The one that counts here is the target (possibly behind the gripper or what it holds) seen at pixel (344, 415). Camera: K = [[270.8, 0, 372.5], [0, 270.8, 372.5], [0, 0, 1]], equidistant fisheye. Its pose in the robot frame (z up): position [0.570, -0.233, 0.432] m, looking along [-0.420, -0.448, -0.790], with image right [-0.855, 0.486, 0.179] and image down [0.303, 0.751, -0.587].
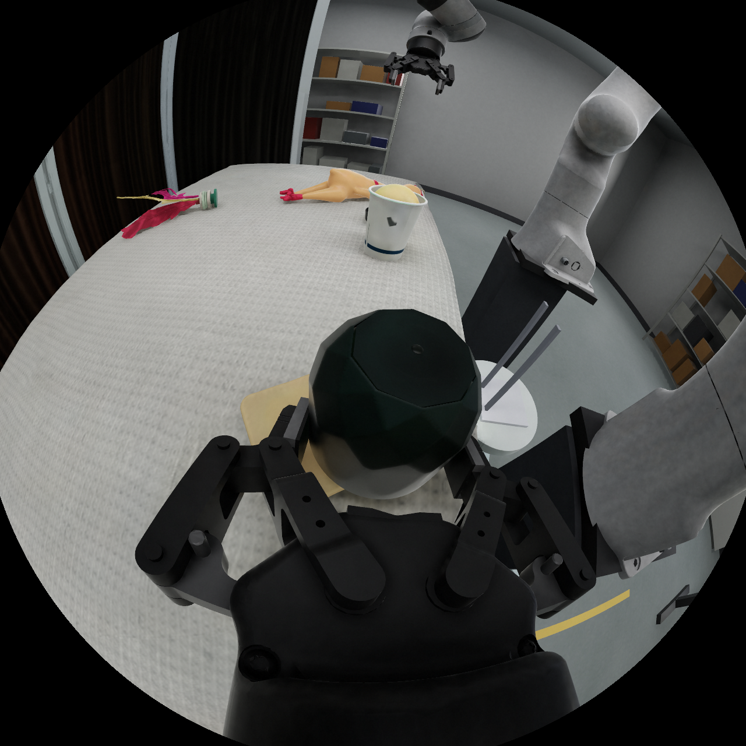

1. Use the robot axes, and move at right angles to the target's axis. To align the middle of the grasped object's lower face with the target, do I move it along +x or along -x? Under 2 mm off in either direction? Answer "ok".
+x
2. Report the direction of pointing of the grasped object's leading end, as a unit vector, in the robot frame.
[0.00, 0.01, -1.00]
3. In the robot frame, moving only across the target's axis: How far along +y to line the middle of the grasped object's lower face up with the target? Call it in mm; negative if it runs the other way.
-19.8
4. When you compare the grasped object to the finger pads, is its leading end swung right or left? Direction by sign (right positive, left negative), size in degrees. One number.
0.5
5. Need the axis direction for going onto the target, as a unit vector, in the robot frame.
[0.00, 0.00, -1.00]
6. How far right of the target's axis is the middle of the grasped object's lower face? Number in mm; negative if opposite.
21.3
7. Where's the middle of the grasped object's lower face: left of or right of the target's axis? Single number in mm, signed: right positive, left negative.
21.3
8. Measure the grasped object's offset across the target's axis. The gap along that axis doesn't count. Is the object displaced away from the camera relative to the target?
No
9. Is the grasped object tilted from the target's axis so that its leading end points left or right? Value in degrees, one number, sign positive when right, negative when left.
0.3
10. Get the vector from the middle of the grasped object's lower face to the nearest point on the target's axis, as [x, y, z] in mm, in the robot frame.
[10.3, -19.8, 0.0]
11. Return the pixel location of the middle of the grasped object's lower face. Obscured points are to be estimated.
[379, 430]
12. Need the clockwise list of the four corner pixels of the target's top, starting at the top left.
[235, 397], [392, 346], [451, 428], [276, 513]
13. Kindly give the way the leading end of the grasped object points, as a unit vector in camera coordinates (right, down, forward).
[-0.18, 0.60, 0.78]
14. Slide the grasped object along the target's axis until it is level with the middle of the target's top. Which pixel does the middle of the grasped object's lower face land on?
[375, 437]
